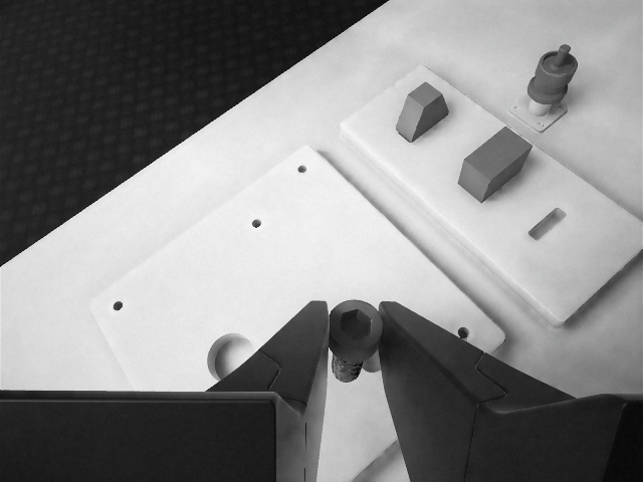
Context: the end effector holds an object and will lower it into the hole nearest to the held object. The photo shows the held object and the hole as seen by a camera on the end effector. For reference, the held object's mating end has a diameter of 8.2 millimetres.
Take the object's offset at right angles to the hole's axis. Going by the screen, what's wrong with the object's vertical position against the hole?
It's low
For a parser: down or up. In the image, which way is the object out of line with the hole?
down
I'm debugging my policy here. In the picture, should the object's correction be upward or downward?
Upward
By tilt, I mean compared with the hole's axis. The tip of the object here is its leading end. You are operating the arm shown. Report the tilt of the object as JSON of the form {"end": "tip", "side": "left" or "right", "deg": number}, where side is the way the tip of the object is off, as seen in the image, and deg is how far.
{"end": "tip", "side": "left", "deg": 10}
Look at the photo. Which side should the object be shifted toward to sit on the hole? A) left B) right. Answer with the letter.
B
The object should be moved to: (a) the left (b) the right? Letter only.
b
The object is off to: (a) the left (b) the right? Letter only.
a
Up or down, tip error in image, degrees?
Down 11°
